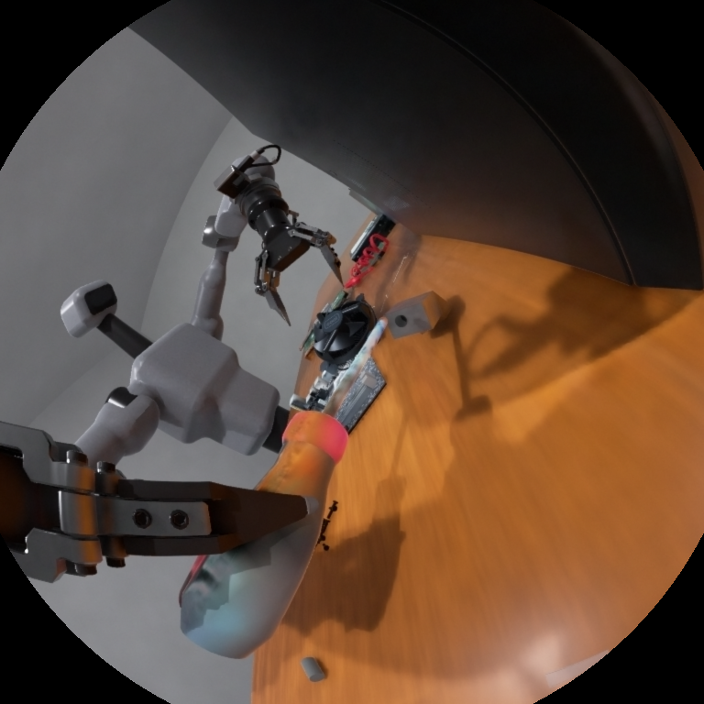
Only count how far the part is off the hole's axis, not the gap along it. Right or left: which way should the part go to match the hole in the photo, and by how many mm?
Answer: Right, 7.0 mm
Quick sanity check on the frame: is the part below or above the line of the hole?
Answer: Above
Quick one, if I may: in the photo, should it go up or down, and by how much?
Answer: Down, 6.6 mm
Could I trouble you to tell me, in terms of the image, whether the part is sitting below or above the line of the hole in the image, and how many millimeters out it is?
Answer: Above, 6.6 mm
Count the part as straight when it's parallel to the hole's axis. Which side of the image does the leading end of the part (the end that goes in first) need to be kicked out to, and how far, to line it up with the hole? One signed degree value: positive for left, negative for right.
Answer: -10°
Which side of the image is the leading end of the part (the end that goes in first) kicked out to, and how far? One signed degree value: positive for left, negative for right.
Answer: 10°
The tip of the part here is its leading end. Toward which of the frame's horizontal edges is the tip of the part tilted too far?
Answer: Toward the top edge
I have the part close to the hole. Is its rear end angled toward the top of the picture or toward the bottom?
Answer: Bottom
